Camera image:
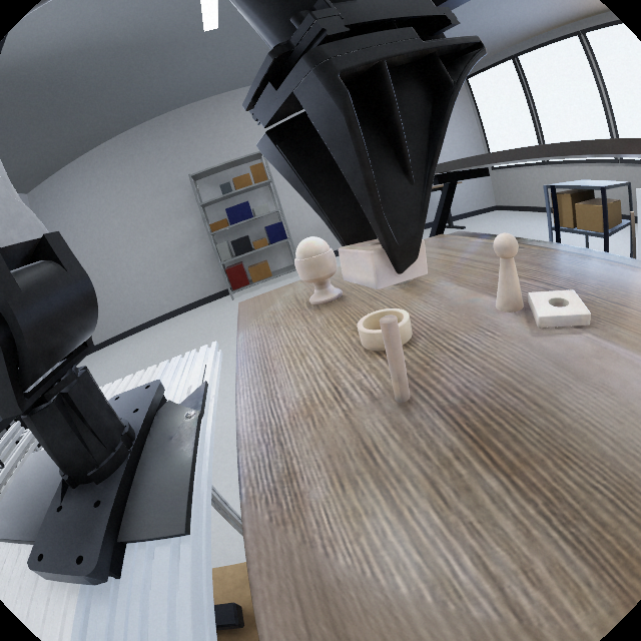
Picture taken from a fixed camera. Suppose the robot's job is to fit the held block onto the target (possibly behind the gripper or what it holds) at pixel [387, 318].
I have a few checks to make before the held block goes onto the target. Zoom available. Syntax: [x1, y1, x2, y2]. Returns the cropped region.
[310, 200, 460, 350]
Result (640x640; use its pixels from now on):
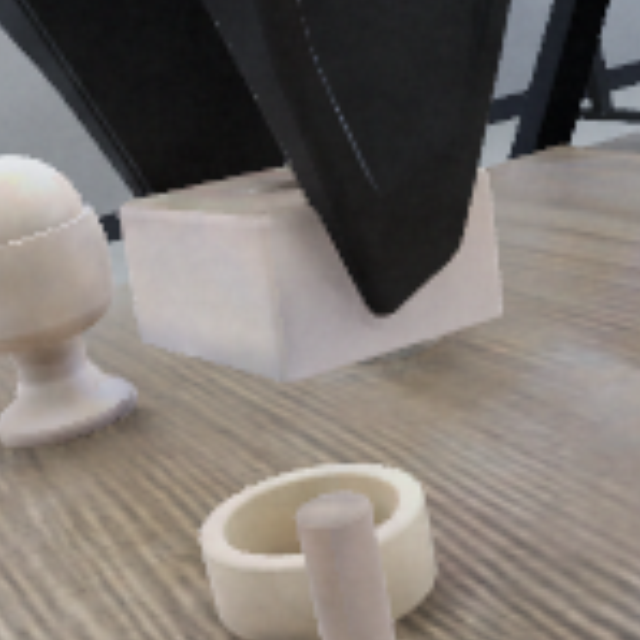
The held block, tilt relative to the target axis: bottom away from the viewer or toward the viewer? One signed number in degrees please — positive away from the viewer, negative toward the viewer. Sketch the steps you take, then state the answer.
If it were straight, the held block would be seen about 74° from end-on
It's seen about 76° from end-on
Its tail end leans 76 - 74 = 2° away from the viewer, so its bottom points toward the viewer
So: -2
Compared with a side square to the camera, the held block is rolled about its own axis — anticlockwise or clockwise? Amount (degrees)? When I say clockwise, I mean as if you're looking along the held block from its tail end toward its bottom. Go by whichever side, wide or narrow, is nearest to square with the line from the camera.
Anticlockwise, 35 degrees
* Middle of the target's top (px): [332, 507]
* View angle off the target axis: 66 degrees
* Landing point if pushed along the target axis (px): [352, 500]
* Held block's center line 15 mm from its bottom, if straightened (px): [283, 192]
